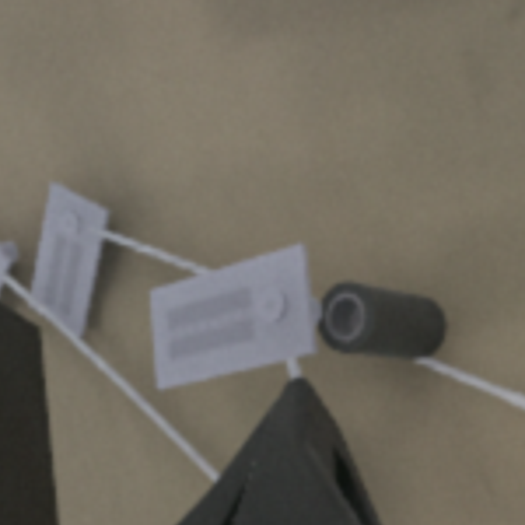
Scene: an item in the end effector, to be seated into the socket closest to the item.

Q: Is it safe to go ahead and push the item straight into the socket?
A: Yes. It's lined up and straight, so guide it straight in.
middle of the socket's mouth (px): (345,317)
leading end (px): (308,312)
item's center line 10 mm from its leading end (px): (276,306)
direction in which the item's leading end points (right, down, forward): [0.57, 0.10, 0.82]
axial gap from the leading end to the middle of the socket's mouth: 11.5 mm
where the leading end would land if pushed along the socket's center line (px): (343,318)
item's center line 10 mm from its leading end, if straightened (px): (276,308)
